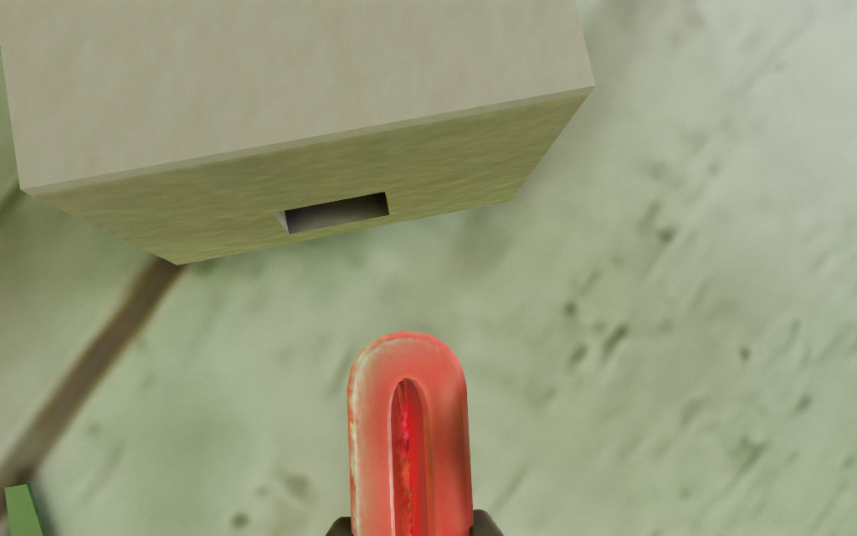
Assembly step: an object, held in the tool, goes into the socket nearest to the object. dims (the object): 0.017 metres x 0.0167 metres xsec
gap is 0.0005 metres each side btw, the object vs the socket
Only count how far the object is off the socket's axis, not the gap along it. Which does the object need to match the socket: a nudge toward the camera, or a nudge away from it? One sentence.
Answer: It needs a nudge away from the camera.
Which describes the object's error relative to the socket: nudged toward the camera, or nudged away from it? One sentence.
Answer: It's nudged toward the camera.
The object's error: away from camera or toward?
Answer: Toward the camera.
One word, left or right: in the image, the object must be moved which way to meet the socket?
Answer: left
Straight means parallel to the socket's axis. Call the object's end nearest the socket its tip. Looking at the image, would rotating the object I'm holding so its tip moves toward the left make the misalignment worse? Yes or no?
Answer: No
